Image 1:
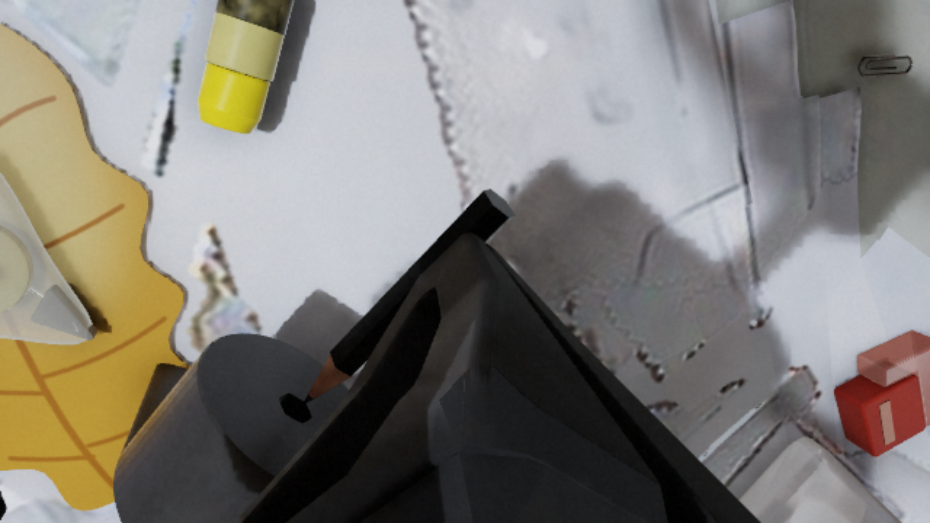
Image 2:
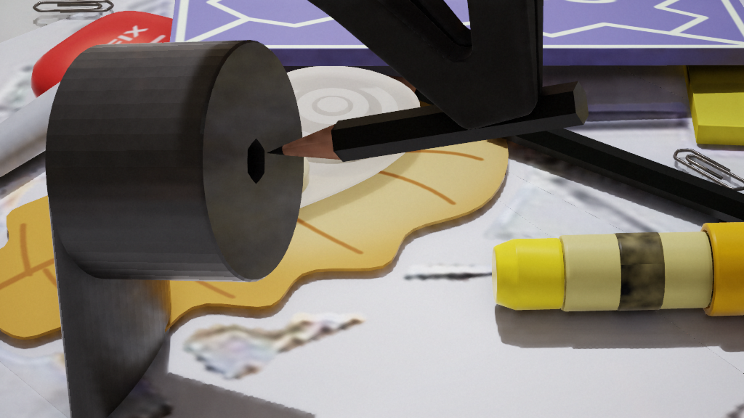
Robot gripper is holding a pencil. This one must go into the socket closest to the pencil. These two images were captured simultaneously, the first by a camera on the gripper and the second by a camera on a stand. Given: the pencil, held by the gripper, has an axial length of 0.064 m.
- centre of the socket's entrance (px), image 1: (295, 408)
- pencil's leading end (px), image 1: (302, 405)
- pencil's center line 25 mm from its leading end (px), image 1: (370, 335)
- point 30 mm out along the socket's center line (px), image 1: (378, 313)
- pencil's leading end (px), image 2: (266, 153)
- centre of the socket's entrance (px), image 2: (256, 161)
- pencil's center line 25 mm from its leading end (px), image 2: (383, 134)
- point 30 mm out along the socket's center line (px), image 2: (401, 160)
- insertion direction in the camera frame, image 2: [-0.93, -0.01, 0.37]
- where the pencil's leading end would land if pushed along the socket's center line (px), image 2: (253, 153)
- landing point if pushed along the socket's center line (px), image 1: (295, 413)
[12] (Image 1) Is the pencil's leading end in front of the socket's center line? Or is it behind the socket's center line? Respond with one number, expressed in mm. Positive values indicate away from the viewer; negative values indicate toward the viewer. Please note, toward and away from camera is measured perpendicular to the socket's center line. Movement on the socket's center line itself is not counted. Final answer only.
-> -1.7
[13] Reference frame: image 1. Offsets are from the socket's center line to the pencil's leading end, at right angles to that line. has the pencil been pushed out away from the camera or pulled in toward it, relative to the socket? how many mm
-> pulled in toward the camera, 1.7 mm
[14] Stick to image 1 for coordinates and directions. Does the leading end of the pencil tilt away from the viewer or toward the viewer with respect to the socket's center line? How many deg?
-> away, 8°
